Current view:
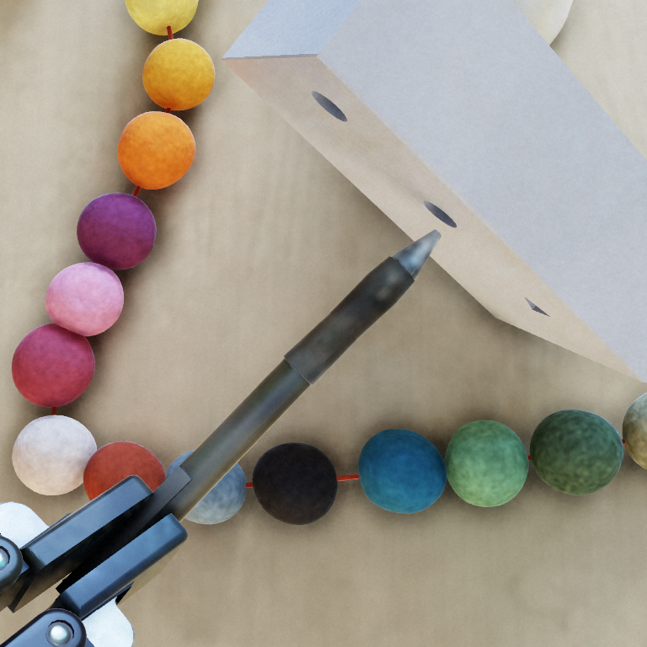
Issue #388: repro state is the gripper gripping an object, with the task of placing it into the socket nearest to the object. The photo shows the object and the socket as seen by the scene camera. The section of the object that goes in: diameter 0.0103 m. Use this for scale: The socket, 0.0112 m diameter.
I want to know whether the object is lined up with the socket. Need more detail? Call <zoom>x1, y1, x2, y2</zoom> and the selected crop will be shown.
<zoom>310, 160, 530, 380</zoom>
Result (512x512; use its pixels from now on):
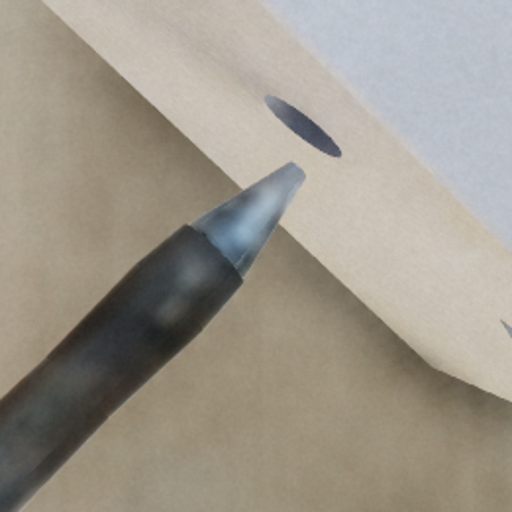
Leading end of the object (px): (299, 168)
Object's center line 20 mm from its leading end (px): (169, 298)
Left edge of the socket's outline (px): (263, 95)
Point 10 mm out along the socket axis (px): (248, 195)
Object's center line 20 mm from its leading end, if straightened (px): (185, 311)
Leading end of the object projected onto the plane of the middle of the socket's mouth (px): (332, 126)

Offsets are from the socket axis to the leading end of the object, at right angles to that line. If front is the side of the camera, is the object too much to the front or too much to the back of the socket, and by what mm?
Too much to the front, 9.7 mm.

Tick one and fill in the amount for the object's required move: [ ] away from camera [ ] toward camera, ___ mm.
Away from camera, 9.7 mm

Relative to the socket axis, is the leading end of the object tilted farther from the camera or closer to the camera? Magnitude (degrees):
1° closer
